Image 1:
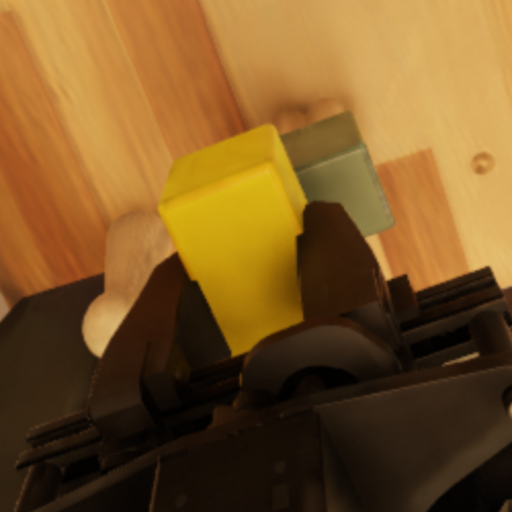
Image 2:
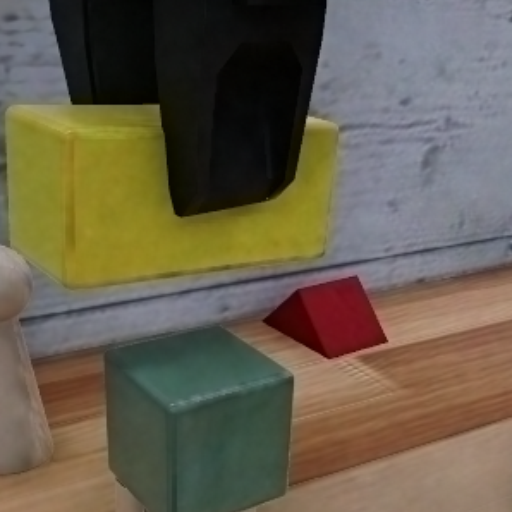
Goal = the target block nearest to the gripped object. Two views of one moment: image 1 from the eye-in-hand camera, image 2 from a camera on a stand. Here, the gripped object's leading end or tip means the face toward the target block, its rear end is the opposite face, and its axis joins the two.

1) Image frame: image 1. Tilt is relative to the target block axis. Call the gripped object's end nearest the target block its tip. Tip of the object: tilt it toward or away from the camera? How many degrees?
Toward, 3°
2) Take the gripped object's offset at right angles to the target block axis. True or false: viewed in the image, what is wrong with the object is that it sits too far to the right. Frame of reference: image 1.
False
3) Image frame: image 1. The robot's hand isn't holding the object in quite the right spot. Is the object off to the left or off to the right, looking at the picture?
It's off to the left.
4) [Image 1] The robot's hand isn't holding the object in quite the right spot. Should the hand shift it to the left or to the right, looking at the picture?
It should shift it to the right.
